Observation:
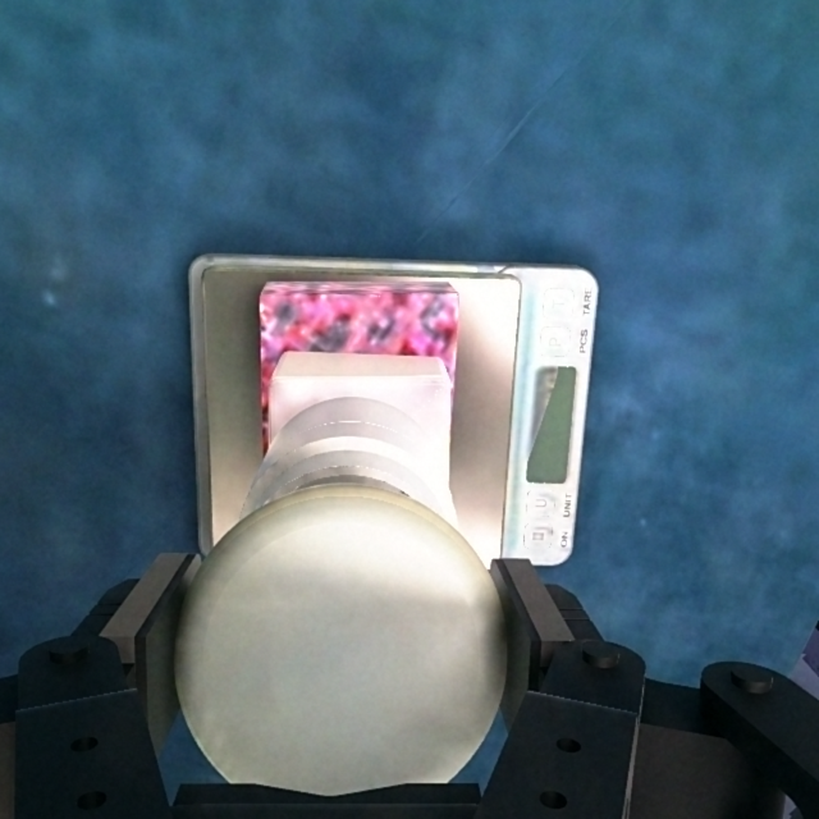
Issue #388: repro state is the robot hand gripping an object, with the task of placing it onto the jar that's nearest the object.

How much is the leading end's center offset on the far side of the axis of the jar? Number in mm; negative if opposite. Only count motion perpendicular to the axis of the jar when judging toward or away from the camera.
0.3
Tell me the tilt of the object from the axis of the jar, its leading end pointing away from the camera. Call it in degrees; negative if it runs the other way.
18
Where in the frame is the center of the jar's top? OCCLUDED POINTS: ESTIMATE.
[347, 564]
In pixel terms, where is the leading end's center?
[344, 638]
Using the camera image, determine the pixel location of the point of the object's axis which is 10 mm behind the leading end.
[342, 653]
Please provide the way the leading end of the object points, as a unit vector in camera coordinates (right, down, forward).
[-0.06, 0.03, 1.00]
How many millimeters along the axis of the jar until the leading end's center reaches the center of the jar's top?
27.8 mm
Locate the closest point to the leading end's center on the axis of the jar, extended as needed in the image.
[343, 636]
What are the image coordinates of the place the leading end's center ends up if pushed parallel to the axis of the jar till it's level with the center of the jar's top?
[348, 566]
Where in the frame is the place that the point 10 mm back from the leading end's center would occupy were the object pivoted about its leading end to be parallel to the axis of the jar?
[342, 671]
